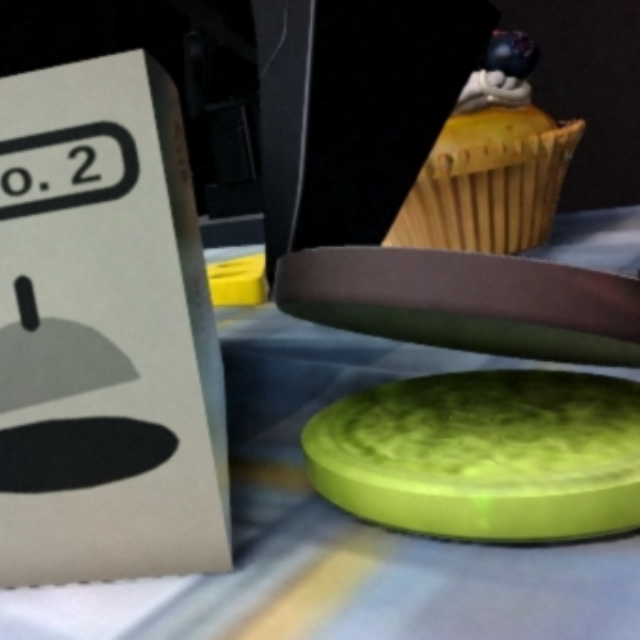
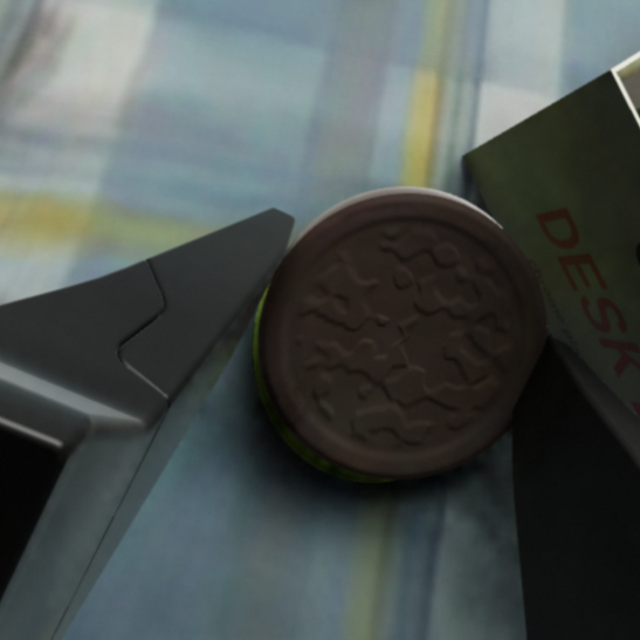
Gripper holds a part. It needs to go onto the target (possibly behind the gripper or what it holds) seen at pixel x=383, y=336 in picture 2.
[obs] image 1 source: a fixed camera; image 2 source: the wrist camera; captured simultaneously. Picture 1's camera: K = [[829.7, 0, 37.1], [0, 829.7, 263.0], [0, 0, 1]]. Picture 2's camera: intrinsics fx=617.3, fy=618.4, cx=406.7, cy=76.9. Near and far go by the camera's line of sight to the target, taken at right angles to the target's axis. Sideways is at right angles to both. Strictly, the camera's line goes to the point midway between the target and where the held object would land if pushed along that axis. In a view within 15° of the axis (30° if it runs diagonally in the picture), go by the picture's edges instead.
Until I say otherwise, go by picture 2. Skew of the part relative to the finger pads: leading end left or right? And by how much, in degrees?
Right, 0.5°

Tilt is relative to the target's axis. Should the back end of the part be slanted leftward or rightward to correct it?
It should be slanted rightward.

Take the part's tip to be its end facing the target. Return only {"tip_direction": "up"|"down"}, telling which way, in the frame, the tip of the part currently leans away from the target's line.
{"tip_direction": "up"}

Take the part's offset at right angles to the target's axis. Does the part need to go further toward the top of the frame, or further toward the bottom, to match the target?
Further toward the bottom

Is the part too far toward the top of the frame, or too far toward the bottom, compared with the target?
Too far toward the top
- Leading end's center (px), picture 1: (460, 335)
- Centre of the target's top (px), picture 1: (483, 417)
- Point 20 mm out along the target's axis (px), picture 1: (460, 259)
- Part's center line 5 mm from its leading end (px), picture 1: (466, 295)
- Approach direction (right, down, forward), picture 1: [0.18, 0.98, 0.08]
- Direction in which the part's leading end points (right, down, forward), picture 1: [-0.18, 0.98, -0.10]
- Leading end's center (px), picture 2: (402, 321)
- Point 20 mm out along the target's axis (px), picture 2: (415, 344)
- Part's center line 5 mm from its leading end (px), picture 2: (405, 335)
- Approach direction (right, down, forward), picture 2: [-0.27, 0.32, 0.91]
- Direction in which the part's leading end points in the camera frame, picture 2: [-0.10, -0.04, 0.99]
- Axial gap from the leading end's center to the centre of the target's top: 11.1 mm
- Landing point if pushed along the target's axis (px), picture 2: (386, 318)
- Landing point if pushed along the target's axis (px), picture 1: (473, 425)
